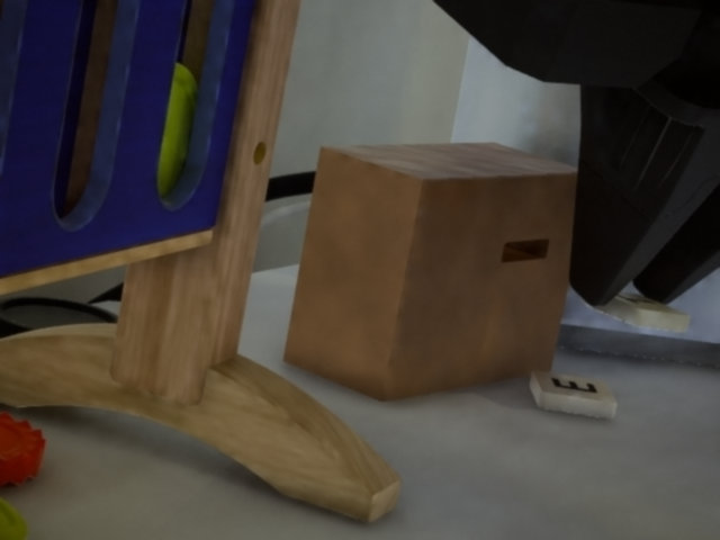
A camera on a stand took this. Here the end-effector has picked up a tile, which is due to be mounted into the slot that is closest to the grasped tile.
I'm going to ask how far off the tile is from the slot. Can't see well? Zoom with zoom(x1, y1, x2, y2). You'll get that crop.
zoom(400, 80, 720, 400)
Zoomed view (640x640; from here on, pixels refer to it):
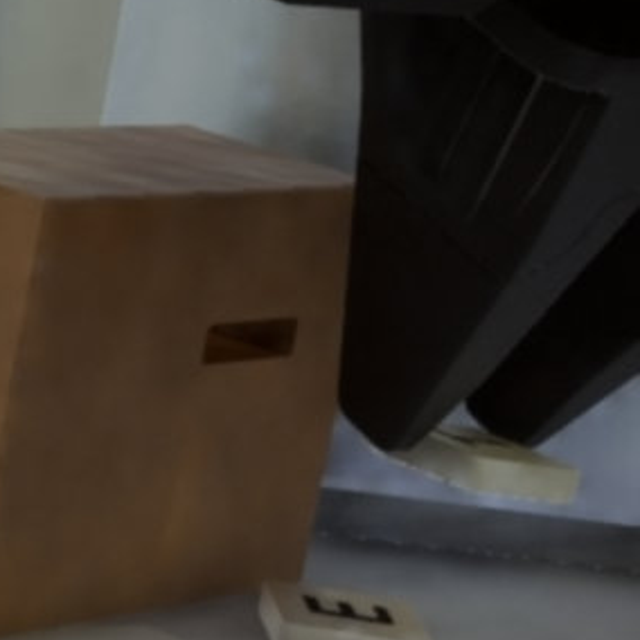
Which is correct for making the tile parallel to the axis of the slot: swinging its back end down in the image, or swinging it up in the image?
up
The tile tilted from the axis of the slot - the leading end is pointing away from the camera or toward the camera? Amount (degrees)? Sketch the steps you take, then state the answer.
If it were straight, the tile would be seen about 60° from end-on
It's seen about 49° from end-on
Its back end leans 60 - 49 = 11° toward the camera, so its leading end points away from the camera
Answer: away, 11°
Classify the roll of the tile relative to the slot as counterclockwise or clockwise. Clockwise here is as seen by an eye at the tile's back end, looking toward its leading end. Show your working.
Across its leading end, its midline runs from [411, 453] to [421, 418]
Matched to the slot, that would run from [412, 453] to [419, 418]
So it's rolled about 6° clockwise
Answer: clockwise
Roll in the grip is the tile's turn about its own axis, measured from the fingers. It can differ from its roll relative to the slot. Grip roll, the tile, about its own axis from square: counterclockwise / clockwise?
clockwise
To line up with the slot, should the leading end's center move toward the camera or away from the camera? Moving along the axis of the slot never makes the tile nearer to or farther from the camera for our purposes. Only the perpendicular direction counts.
toward
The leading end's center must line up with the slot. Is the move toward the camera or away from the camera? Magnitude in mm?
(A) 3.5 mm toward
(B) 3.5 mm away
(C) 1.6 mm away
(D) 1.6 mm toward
A
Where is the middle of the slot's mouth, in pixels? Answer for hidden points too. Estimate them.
[250, 340]
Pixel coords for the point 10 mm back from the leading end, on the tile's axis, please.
[474, 459]
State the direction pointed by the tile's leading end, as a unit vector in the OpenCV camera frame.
[-0.61, -0.27, 0.74]
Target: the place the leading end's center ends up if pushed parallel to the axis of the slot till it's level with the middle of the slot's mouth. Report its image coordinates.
[252, 380]
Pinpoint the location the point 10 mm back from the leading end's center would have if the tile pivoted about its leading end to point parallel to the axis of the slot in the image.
[484, 459]
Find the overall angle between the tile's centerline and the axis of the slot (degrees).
12°
